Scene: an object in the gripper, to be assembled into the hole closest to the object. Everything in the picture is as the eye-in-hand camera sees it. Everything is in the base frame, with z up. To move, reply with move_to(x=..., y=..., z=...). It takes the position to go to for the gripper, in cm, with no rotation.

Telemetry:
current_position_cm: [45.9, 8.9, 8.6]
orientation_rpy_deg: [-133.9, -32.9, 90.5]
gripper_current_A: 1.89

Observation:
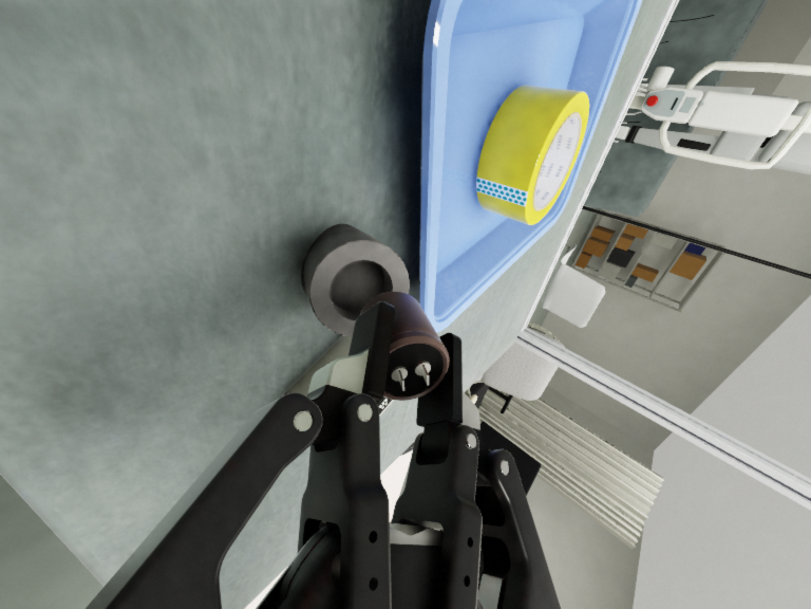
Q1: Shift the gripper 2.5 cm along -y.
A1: move_to(x=45.9, y=6.4, z=8.6)
